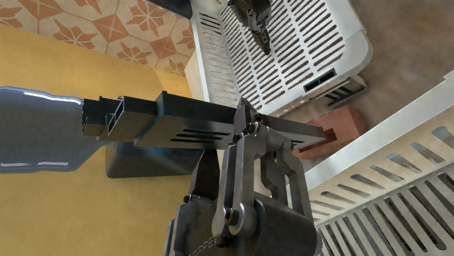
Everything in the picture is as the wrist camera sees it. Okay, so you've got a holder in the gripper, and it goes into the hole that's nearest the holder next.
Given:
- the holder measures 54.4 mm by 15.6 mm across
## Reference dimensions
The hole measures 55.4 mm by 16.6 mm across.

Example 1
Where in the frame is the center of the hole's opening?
(315, 141)
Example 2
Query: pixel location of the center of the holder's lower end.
(310, 141)
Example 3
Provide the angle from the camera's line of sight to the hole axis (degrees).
28
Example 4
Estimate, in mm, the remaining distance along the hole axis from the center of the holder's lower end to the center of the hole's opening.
Hard to tell from this far: roughly 1 to 33 mm. A closer look would help.
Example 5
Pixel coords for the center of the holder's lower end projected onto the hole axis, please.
(309, 140)
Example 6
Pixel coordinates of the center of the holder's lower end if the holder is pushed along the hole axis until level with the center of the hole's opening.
(317, 141)
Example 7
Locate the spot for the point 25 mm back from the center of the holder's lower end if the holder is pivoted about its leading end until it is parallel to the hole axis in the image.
(300, 139)
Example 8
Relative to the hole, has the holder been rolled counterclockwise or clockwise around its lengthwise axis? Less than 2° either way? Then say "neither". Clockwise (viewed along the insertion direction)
neither
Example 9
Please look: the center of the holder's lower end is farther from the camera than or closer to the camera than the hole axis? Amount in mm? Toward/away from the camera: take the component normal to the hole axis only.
2.9 mm closer
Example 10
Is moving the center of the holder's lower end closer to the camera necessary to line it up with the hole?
no
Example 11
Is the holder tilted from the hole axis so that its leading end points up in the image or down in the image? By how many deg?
0°
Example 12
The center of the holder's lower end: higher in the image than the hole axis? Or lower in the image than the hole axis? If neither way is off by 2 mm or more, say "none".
none
